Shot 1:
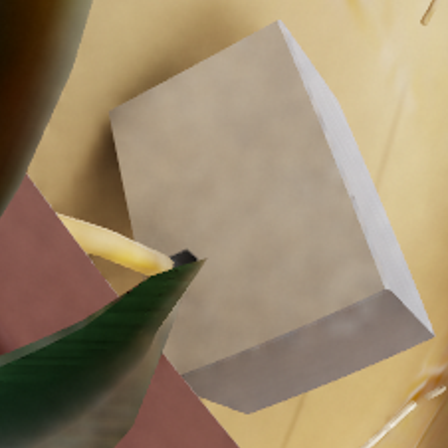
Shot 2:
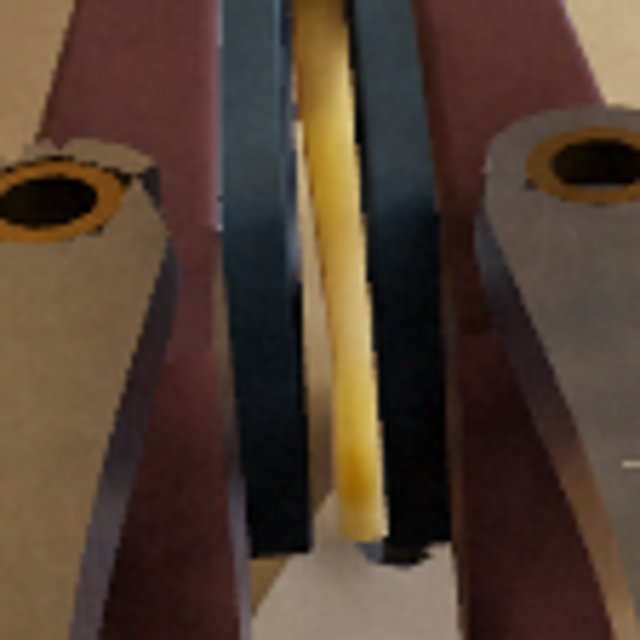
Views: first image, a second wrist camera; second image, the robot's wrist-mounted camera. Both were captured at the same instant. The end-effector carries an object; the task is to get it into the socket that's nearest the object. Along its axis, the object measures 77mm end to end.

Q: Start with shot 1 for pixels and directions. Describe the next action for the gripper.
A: Tilt the object's rear end 7° toward the top of the picture and 4° nearer to the camera, pivoting on its leading end. Shift the object 2 mm toward the top of the picture and 2 mm nearer to the camera. Then slide it straight in.
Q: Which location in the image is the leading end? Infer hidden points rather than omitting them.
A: [163, 267]
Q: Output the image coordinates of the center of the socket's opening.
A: [181, 267]
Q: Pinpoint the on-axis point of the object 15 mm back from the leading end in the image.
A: [97, 241]
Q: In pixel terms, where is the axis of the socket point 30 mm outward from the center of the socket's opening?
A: [63, 187]
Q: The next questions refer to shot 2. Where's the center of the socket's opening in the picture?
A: [394, 550]
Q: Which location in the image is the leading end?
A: [362, 533]
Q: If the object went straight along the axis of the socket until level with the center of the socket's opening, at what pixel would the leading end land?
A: [361, 537]
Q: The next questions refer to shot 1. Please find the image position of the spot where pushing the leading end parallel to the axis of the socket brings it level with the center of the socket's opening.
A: [164, 268]
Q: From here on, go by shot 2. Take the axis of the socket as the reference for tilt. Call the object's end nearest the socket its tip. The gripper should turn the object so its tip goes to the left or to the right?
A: So the tip goes to the left.
